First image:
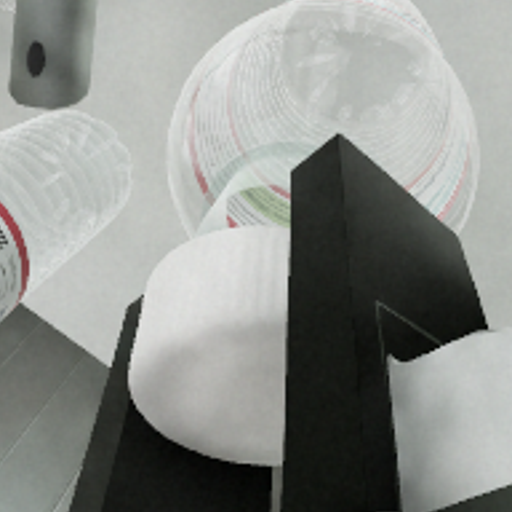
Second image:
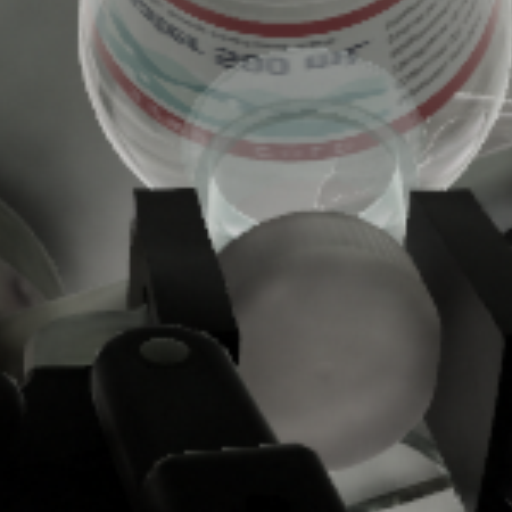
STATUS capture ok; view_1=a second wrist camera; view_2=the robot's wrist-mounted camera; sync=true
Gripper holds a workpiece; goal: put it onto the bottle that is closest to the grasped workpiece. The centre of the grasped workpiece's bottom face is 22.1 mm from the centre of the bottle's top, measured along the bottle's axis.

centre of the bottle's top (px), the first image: [290, 233]
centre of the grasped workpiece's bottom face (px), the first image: [263, 313]
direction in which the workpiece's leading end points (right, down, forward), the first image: [0.05, -0.61, 0.79]
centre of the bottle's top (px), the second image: [305, 196]
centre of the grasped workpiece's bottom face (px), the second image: [306, 324]
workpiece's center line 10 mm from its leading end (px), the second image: [323, 366]
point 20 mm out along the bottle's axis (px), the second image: [311, 311]
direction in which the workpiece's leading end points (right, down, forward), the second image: [0.03, -0.31, 0.95]
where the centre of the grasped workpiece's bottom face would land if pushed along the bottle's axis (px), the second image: [300, 195]
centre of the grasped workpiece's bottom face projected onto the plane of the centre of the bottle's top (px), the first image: [294, 231]
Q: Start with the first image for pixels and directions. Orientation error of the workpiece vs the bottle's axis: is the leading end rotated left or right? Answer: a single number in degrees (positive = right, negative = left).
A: -14
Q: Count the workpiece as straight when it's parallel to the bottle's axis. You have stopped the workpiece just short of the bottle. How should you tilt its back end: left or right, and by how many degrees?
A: Left, 14°
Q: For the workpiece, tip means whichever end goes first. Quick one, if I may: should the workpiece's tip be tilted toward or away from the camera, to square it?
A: Away
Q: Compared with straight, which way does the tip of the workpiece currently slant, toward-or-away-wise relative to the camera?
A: Toward the camera
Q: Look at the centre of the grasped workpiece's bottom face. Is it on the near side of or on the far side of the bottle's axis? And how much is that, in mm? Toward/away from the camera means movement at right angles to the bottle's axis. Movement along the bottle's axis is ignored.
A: 0.5 mm to the near side
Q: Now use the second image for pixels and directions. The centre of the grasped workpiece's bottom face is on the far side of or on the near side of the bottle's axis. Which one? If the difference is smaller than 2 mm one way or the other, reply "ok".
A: ok
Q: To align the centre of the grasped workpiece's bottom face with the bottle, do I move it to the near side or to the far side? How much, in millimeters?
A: 0.2 mm to the far side
